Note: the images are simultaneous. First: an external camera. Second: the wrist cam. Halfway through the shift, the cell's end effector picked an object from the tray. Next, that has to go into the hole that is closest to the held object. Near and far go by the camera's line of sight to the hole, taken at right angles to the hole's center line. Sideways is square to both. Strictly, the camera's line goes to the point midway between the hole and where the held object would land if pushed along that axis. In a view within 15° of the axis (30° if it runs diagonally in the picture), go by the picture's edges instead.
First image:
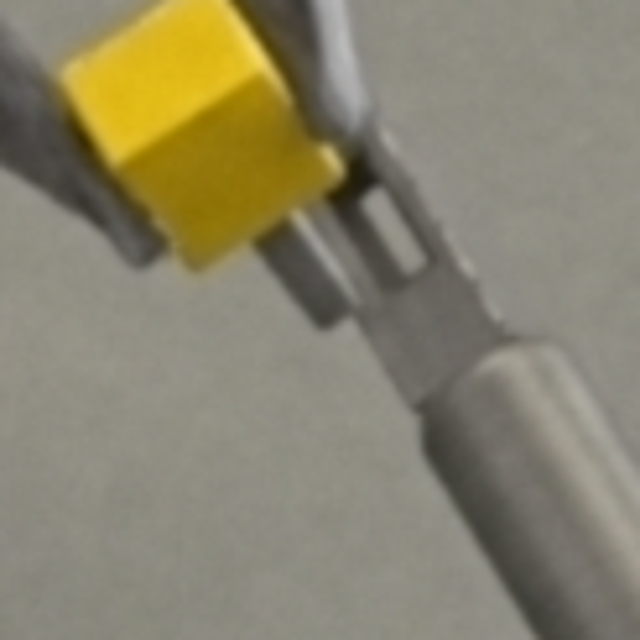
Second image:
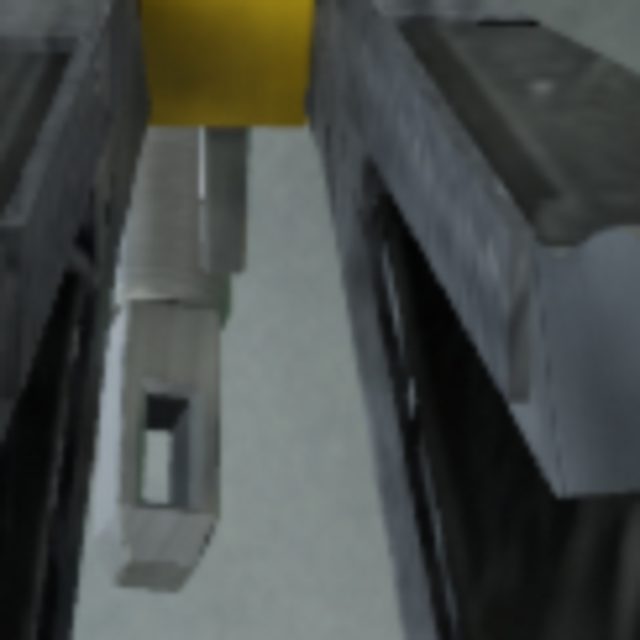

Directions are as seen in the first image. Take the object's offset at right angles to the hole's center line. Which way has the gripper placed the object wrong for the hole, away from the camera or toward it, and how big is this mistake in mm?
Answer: Toward the camera, 7.4 mm.
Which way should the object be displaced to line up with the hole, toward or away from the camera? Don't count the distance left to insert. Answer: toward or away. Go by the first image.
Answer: away
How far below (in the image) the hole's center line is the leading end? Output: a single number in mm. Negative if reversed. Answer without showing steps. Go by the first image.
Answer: 5.8
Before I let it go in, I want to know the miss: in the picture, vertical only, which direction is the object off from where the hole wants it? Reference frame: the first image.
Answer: Down
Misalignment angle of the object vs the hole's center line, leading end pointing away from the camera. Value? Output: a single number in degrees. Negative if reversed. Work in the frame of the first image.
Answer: 9
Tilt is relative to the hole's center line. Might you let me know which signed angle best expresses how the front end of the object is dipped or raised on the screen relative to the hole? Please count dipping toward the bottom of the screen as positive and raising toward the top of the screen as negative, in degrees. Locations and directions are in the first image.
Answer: +13°
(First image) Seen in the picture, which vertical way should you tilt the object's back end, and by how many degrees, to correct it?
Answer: Down, 13°
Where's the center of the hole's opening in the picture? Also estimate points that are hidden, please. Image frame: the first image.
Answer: [366, 221]
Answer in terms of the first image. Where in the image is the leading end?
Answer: [329, 300]
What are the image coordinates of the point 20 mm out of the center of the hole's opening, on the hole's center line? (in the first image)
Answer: [238, 179]
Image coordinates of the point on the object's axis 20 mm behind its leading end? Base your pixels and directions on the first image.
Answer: [261, 208]
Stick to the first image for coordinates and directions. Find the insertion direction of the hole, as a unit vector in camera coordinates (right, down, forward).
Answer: [0.42, 0.14, 0.90]
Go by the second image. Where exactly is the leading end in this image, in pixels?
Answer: [224, 255]
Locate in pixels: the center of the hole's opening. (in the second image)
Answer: [170, 444]
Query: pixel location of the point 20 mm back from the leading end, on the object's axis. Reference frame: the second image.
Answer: [225, 125]
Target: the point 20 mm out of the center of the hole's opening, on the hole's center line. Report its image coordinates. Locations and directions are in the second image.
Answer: [234, 339]
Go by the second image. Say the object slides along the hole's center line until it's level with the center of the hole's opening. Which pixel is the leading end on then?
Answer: [175, 342]
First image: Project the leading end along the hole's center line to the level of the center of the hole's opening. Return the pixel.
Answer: [431, 332]
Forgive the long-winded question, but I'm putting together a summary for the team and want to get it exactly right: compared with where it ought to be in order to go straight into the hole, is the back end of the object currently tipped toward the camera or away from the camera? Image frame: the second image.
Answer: Toward
